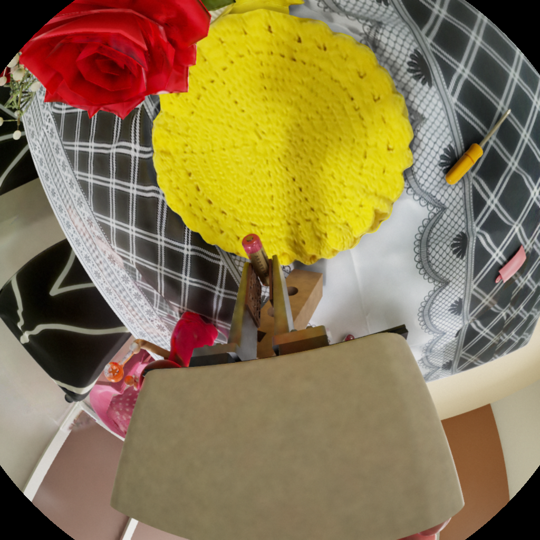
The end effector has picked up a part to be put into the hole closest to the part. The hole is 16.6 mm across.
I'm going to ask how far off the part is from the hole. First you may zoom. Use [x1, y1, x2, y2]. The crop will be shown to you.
[210, 200, 360, 350]
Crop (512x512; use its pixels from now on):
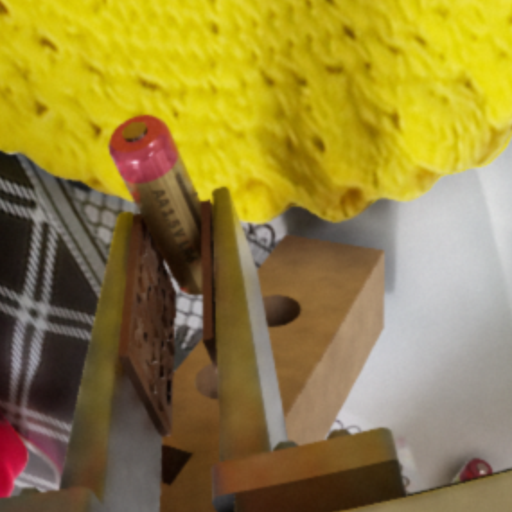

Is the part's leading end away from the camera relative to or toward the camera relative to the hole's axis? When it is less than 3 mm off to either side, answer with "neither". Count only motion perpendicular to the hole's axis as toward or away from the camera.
neither
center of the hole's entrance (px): (223, 379)
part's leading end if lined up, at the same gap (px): (209, 273)
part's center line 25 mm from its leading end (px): (171, 209)
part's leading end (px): (203, 275)
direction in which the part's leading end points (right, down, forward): [0.29, 0.64, 0.71]

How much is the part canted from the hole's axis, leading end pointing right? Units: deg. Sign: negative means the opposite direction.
11

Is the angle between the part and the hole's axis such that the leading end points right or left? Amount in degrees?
11° right
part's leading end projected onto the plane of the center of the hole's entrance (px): (218, 381)
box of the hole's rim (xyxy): [194, 360, 253, 399]

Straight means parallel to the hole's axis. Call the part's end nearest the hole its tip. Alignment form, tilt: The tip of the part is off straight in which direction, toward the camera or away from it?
The tip is off straight by 17° away from the camera.

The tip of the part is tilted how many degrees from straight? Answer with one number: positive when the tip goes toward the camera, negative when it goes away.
-17°
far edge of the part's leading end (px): (198, 255)
